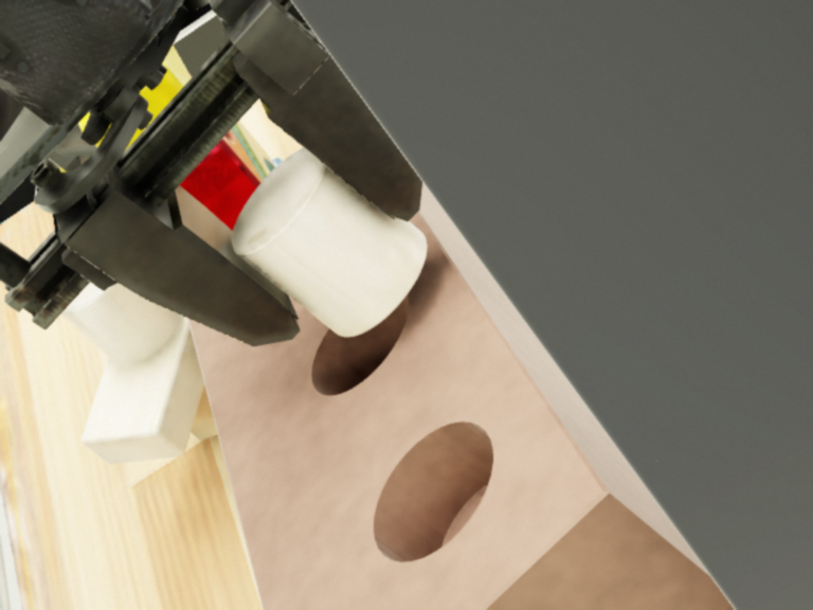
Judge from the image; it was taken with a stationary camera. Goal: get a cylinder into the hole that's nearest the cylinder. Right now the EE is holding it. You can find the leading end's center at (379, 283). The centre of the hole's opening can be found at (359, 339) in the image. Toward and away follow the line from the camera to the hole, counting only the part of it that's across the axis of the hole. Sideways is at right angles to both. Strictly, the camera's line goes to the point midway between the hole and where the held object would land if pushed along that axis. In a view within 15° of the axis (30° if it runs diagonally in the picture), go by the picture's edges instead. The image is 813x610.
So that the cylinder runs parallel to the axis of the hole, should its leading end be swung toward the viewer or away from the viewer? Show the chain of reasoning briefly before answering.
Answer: If it were straight, the cylinder would be seen about 63° from end-on
It's seen about 65° from end-on
Its rear end leans 65 - 63 = 2° away from the viewer, so its leading end points toward the viewer
=> away

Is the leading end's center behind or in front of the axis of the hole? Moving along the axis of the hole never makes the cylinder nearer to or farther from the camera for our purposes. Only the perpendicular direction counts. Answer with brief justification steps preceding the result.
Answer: Leading end at (379, 283), hole at (359, 339)
Gap along the axis ≈ 7.1 mm
Pushed straight in, it lands at (402, 302)
Its miss has a component of 10.2 px toward the viewer
Scale that way ≈ 2.18 px/mm
Offset = 10.2 / 2.18 = 4.7 mm
=> in front
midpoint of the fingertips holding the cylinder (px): (343, 255)
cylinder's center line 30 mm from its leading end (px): (278, 198)
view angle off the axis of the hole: 62 degrees
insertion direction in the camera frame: [0.67, 0.56, 0.48]
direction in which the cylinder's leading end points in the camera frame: [0.69, 0.57, 0.45]
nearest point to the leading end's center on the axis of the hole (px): (336, 320)
